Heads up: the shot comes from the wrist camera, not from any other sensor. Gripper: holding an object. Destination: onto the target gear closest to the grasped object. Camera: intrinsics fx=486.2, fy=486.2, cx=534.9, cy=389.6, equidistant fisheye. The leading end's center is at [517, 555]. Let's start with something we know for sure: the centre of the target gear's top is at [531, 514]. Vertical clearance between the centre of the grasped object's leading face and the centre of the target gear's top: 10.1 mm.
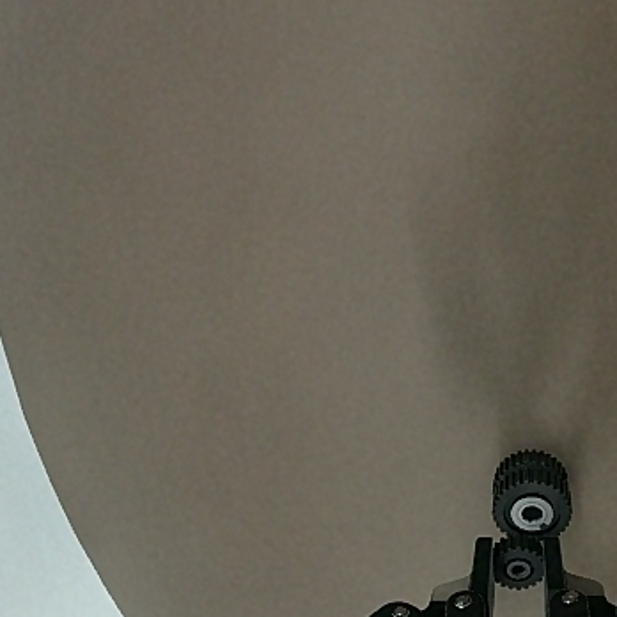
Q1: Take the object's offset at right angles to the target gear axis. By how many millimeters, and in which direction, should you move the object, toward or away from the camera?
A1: 13.6 mm toward the camera
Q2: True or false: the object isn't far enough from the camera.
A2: False
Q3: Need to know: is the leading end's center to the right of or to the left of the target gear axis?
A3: left
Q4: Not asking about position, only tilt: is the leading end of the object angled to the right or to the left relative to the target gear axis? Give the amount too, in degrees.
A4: left, 4°
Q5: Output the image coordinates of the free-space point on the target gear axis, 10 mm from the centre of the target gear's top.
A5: [531, 529]
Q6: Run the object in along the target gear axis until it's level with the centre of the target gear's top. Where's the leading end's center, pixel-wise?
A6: [518, 539]
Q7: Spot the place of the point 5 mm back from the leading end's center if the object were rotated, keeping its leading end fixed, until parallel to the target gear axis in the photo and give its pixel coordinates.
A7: [517, 563]
